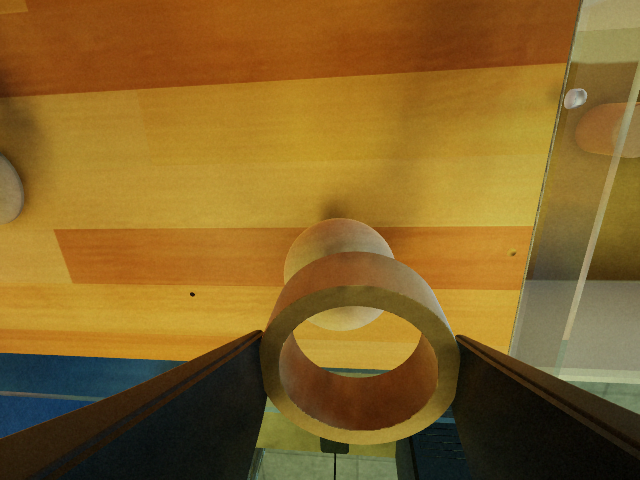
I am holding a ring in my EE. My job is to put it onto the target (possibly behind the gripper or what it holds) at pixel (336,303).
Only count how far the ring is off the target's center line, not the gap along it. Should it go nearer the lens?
No
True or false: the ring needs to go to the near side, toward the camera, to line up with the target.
False
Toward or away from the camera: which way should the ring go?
Away from the camera
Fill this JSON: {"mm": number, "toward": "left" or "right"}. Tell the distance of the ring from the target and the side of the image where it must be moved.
{"mm": 5.7, "toward": "left"}
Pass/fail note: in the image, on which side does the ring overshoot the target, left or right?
Right
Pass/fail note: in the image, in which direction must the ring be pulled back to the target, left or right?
Left
